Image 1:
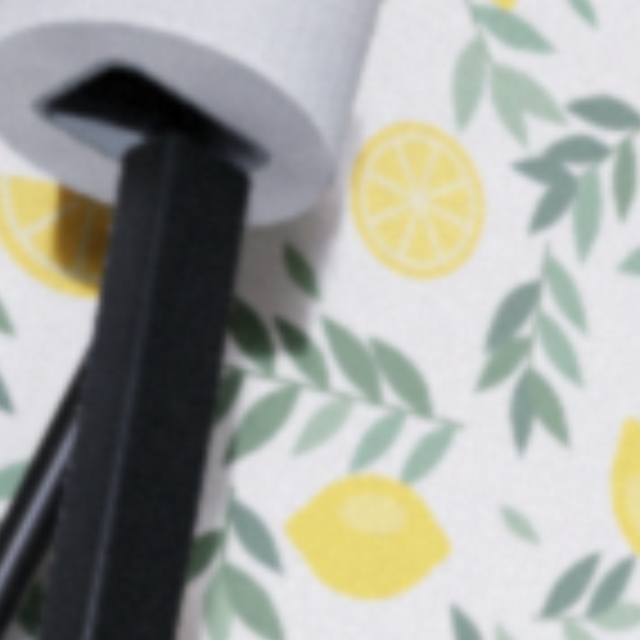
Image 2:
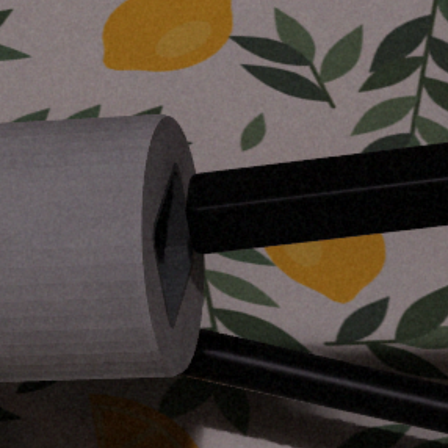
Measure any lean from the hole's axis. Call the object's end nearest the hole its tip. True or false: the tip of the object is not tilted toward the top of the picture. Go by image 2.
True
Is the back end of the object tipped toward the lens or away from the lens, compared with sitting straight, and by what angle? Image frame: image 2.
Away from the lens, 6°
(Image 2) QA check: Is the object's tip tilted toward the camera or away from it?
The tip is tilted 6° toward the camera.
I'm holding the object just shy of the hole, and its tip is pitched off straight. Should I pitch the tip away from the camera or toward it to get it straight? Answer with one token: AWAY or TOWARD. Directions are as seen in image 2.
AWAY
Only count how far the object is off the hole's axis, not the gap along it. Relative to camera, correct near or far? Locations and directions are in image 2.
Near
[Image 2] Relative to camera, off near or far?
Far
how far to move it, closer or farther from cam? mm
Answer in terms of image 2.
closer, 1 mm
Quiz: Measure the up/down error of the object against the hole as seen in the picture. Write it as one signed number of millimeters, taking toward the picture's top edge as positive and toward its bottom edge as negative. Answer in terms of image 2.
+3 mm
